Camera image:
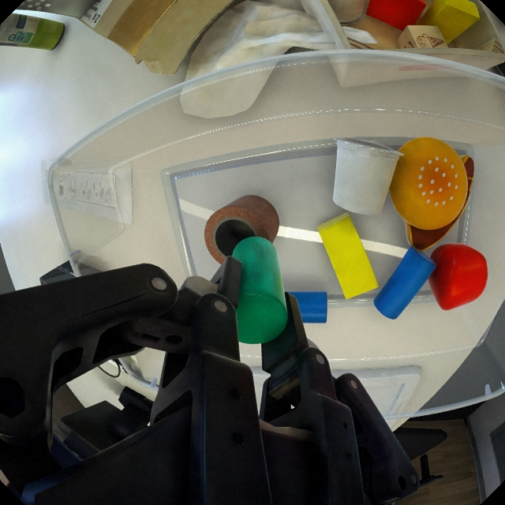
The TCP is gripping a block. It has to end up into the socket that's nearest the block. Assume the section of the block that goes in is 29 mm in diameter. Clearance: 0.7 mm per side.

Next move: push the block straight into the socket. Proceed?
Not yet. Swing the block's rear end 14° left, pivoting on its leading end. Shift the block 18.9 mm left and 3.6 mm up in the image. Then guide it straight in.
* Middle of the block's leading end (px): [255, 257]
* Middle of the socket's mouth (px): [235, 240]
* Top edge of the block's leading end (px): [255, 235]
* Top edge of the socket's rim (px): [234, 219]
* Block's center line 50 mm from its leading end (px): [255, 305]
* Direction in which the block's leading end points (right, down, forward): [0.01, -0.40, 0.91]
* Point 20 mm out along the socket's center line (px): [225, 251]
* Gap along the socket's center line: 16.6 mm
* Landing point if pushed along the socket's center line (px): [261, 247]
